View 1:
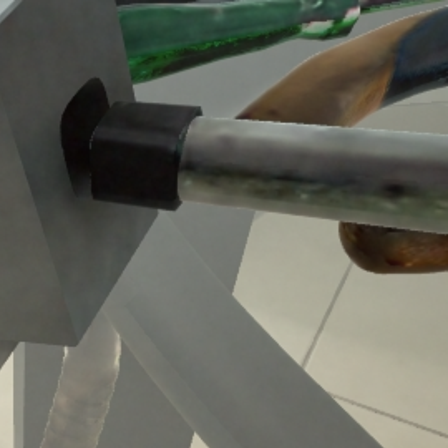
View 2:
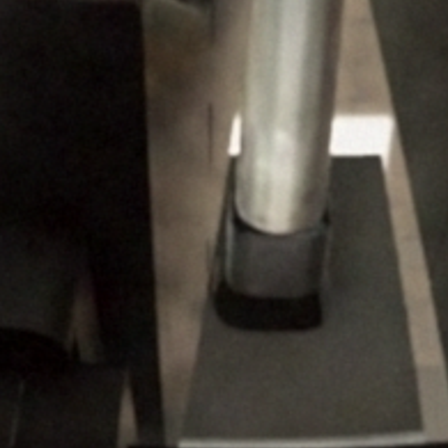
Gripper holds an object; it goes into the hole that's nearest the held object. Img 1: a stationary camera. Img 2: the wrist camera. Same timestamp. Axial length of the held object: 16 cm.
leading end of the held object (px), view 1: (101, 150)
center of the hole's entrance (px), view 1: (89, 139)
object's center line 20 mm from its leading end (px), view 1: (227, 163)
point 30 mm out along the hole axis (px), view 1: (283, 125)
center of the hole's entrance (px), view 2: (272, 286)
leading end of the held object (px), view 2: (275, 269)
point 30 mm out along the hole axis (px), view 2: (292, 168)
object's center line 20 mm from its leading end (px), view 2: (282, 174)
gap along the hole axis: 0.18 cm
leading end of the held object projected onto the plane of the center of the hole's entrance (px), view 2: (274, 275)
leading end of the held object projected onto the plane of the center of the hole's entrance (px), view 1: (91, 151)

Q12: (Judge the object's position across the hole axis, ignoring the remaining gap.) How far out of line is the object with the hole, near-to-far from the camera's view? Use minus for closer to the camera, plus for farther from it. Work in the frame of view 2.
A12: +2.0 mm

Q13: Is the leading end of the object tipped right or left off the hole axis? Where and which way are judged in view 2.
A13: right

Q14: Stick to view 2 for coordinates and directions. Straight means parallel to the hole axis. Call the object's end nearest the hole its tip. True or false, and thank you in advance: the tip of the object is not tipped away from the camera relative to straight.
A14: True

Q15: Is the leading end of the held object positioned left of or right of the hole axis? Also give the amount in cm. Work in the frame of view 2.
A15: 0.00 cm

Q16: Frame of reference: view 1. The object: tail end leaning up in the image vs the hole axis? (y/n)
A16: no

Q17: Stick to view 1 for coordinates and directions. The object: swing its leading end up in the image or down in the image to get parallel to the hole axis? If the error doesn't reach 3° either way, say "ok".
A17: down

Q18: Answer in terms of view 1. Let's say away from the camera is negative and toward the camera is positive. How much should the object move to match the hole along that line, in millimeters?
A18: +0.6 mm

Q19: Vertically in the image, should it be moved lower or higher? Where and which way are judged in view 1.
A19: Higher

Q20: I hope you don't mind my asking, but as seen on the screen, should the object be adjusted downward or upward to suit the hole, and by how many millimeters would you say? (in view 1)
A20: Upward, 1.9 mm
